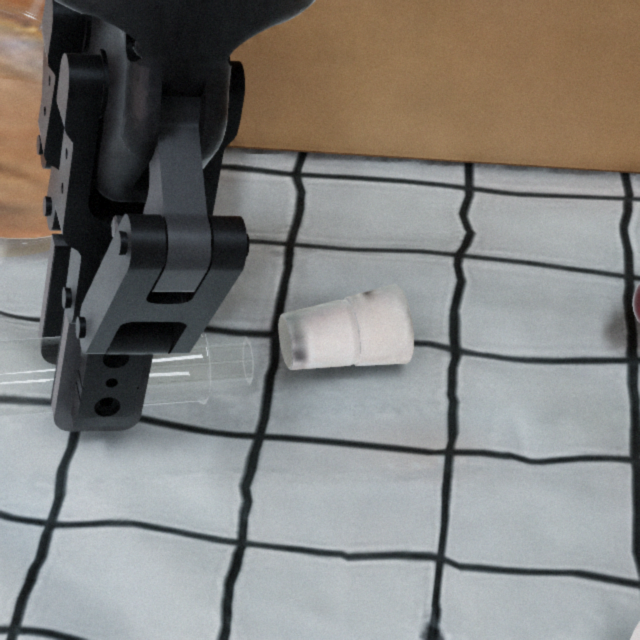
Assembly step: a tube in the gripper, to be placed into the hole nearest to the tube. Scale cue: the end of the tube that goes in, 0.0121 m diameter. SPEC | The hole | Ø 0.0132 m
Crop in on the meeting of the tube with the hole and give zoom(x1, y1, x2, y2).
zoom(140, 260, 300, 420)
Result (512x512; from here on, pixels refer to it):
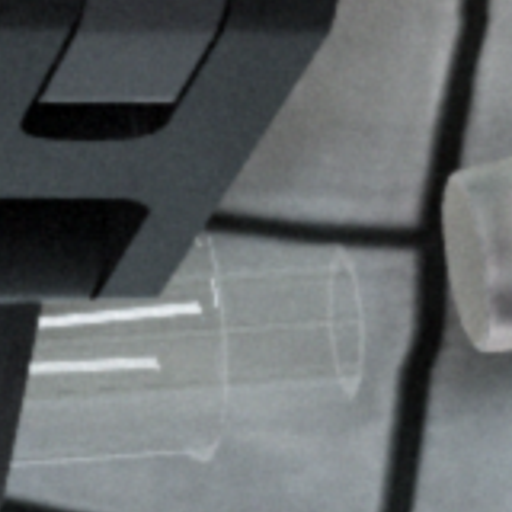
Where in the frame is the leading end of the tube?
(345, 322)
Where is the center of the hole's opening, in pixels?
(465, 262)
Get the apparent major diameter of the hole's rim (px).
162
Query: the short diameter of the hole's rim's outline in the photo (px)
35
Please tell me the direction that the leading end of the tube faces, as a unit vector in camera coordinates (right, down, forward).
[0.96, -0.07, 0.26]
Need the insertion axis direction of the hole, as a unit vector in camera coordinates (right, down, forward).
[0.96, -0.15, 0.24]
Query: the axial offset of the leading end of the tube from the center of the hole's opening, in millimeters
10.0
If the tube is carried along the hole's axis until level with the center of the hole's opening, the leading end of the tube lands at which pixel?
(464, 303)
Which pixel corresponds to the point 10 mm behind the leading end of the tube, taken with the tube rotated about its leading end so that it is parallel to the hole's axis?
(226, 341)
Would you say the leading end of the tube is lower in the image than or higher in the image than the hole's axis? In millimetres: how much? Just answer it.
3.3 mm lower
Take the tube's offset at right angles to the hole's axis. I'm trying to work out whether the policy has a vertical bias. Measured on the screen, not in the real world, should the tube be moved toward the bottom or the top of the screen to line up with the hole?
Top
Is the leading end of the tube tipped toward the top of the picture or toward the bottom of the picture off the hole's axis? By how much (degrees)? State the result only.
5° down
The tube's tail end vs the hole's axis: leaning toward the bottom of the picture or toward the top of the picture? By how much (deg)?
5° up
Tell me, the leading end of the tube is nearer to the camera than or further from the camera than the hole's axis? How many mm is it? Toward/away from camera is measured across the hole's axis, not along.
2.8 mm further
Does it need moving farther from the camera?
No.
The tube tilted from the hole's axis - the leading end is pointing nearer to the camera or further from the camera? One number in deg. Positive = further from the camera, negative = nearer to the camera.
2
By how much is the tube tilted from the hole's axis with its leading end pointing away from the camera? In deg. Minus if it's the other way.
2
